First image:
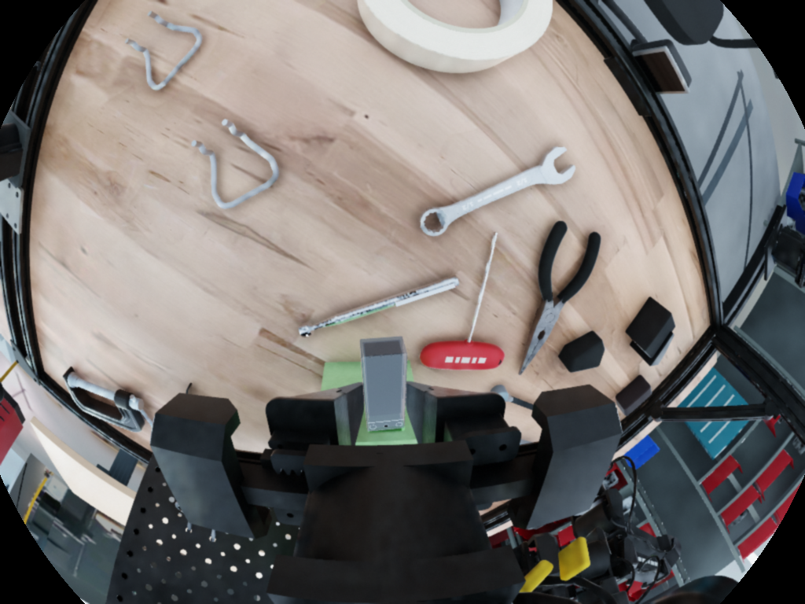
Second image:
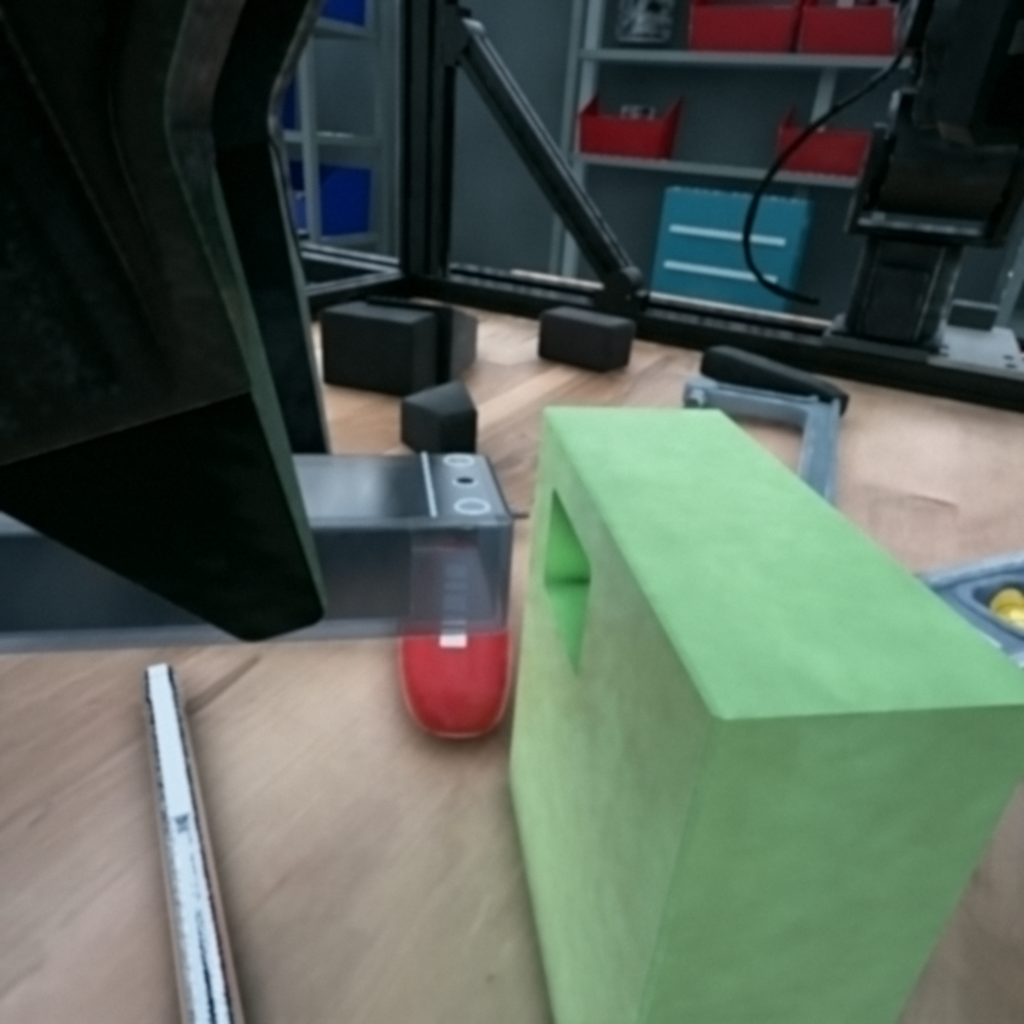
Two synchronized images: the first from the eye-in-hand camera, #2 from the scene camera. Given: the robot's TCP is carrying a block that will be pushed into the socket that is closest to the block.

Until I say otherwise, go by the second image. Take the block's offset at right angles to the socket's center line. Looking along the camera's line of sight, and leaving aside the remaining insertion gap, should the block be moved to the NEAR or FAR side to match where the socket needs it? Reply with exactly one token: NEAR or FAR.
FAR
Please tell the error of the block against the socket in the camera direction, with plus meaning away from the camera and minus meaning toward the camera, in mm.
-4.8 mm
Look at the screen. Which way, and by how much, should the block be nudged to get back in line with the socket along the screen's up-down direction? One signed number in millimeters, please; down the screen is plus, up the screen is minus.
+5.7 mm
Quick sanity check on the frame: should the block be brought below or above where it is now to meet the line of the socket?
Below
